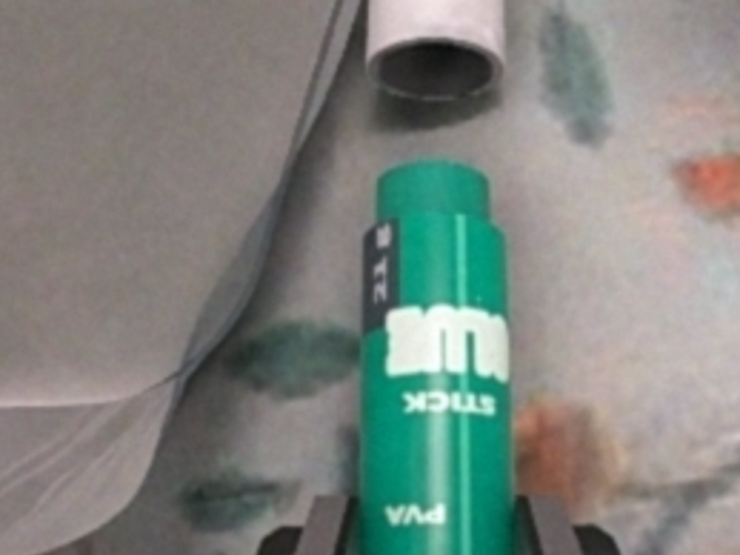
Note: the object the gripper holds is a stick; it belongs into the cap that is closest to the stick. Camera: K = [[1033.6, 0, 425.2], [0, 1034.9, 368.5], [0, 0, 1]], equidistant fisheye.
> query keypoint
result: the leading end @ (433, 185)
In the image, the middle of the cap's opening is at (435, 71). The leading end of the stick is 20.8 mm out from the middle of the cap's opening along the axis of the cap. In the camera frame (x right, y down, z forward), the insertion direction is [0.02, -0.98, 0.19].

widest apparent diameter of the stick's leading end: 113 px
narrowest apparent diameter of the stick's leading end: 49 px
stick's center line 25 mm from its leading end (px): (434, 325)
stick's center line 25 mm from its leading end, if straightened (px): (431, 328)
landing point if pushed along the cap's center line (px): (434, 76)
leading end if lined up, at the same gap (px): (433, 180)

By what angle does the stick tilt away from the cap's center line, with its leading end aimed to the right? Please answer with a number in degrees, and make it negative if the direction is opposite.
-1

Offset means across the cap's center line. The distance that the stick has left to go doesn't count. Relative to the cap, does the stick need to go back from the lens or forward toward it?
Forward toward the lens, 2.2 mm.

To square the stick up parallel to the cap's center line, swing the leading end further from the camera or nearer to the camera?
nearer

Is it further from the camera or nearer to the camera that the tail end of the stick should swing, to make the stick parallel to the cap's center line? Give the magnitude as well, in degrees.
4° further

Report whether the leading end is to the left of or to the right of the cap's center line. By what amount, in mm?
0.1 mm left
